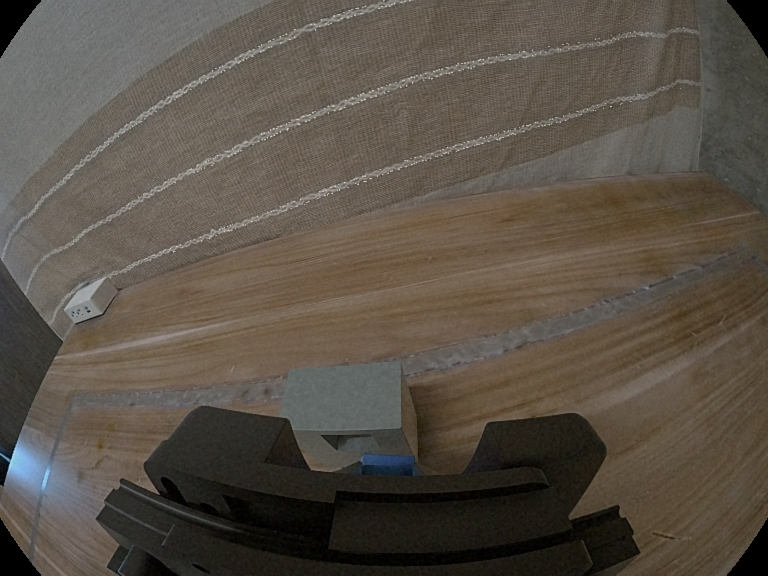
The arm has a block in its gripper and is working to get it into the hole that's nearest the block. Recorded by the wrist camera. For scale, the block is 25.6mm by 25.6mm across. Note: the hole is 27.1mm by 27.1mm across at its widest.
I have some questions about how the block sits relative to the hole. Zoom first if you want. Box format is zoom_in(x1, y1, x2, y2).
zoom_in(280, 340, 500, 560)
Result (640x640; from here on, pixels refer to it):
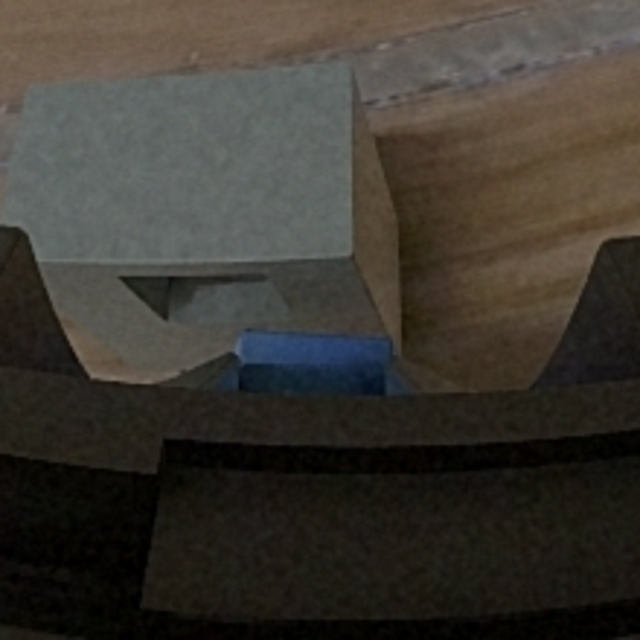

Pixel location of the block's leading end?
(306, 350)

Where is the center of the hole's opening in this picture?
(210, 300)

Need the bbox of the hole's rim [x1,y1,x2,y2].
[115, 273, 297, 322]

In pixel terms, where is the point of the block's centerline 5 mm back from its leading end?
(306, 376)

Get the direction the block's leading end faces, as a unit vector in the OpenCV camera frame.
[0.03, -0.70, 0.72]

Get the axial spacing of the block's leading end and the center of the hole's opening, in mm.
9.3 mm

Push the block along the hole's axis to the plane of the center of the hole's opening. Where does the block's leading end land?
(307, 303)

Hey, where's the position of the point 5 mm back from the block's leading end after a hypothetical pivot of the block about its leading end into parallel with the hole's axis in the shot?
(306, 376)

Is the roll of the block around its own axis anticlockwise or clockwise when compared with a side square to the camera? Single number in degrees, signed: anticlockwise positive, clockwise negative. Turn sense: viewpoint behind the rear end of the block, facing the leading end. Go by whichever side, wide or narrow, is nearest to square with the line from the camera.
-8.4

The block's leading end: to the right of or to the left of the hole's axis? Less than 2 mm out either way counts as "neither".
right

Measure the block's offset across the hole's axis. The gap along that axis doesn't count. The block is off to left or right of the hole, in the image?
Right

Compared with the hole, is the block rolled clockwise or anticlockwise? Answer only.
clockwise

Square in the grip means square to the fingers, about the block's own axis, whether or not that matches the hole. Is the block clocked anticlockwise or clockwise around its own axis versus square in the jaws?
clockwise

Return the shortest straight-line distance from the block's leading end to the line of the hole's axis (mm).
17.9 mm
